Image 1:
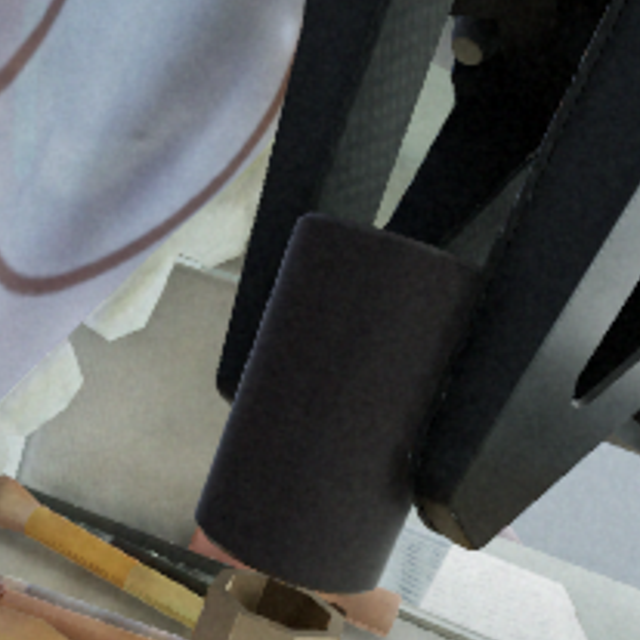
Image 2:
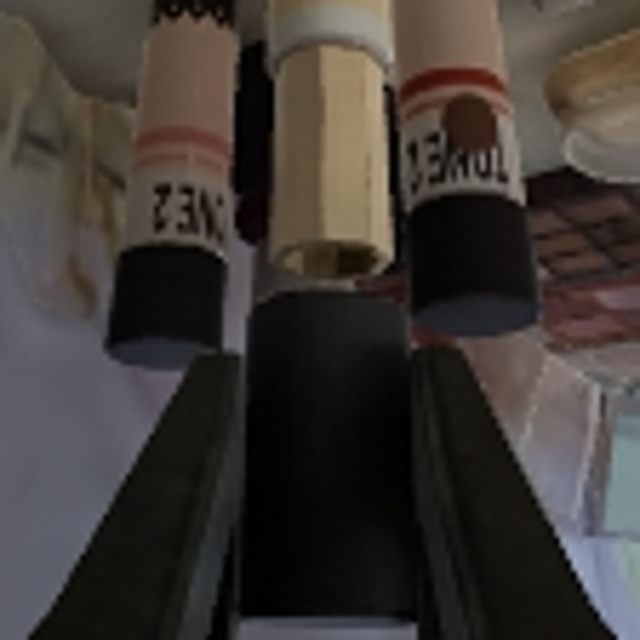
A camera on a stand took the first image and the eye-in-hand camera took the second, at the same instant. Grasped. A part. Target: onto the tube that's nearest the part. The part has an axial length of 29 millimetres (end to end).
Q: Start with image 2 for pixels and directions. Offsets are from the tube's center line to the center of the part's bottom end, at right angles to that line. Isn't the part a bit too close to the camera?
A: No
